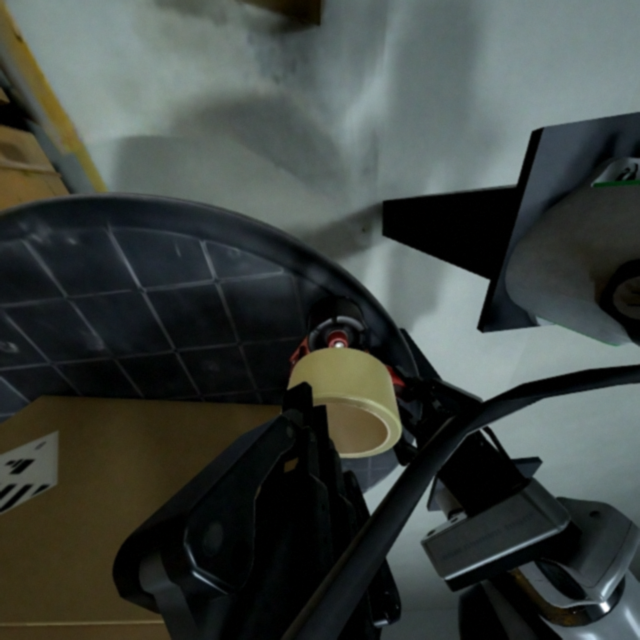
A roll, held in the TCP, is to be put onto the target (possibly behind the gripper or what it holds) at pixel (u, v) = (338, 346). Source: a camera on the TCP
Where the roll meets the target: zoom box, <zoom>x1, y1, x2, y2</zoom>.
<zoom>270, 280, 440, 450</zoom>
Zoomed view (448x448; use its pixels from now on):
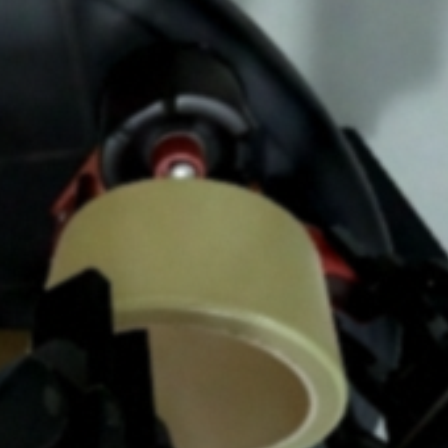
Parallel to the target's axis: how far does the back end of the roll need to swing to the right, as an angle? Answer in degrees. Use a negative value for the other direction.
9
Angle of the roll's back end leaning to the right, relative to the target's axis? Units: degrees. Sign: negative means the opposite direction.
-9
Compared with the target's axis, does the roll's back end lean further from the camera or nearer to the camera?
further
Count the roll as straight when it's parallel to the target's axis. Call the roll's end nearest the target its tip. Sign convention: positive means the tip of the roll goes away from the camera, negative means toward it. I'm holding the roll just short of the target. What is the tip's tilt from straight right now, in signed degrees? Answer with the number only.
-5
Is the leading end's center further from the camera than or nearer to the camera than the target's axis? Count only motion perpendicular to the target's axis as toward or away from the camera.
further
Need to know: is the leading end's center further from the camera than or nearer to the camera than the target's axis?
further
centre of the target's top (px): (179, 174)
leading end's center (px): (184, 270)
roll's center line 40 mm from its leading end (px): (181, 373)
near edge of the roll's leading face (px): (167, 174)
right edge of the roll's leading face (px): (319, 268)
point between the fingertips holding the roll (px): (92, 303)
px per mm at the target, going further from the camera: 1.8
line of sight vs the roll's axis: 52 degrees
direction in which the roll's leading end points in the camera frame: [0.11, -0.57, 0.81]
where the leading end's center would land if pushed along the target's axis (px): (174, 195)
